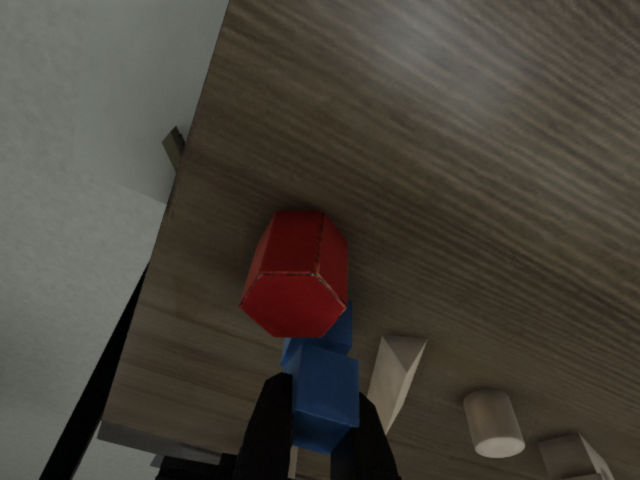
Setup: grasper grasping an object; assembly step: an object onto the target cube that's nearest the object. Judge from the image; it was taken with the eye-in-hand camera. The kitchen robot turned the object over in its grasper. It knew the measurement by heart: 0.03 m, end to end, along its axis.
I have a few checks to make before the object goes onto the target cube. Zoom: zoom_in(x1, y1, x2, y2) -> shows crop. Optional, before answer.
zoom_in(230, 260, 420, 450)
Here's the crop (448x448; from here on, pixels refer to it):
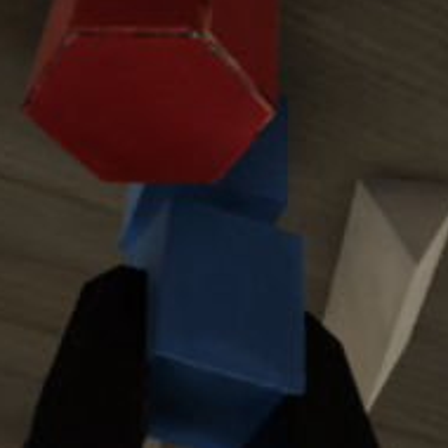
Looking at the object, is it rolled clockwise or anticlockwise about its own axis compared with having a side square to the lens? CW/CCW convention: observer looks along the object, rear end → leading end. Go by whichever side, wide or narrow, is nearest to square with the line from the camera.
clockwise
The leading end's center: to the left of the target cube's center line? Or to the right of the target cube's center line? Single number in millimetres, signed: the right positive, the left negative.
2.1
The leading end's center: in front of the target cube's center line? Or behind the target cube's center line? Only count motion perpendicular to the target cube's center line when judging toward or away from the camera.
in front
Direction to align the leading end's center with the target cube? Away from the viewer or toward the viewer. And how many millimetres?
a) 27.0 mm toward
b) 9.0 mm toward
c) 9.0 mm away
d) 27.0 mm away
c
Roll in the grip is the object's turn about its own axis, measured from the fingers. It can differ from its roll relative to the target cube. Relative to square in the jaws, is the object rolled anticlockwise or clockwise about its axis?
clockwise
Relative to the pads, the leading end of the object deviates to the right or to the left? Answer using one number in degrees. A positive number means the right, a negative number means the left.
1
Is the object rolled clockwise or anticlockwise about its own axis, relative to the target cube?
clockwise
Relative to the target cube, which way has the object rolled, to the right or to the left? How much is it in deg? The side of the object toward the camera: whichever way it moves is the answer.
right, 8°
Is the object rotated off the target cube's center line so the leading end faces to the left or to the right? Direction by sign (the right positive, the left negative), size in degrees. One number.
0
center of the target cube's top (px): (200, 227)
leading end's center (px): (208, 252)
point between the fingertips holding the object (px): (194, 334)
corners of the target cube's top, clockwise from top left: (149, 168), (290, 202), (244, 278), (116, 250)
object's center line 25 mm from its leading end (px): (197, 382)
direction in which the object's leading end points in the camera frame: [0.07, -0.62, 0.78]
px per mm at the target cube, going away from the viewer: 2.8
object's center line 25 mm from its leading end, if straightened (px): (198, 382)
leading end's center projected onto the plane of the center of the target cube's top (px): (212, 202)
